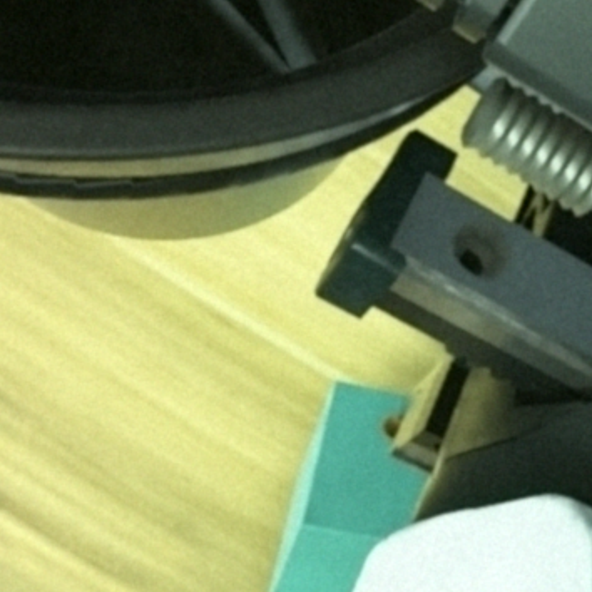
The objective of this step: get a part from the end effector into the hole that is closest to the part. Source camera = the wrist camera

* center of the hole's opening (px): (397, 427)
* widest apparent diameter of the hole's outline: 27 px
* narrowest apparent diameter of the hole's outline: 23 px
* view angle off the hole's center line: 34 degrees
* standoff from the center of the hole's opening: 4.0 mm
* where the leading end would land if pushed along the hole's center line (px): (396, 425)
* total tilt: 13 degrees
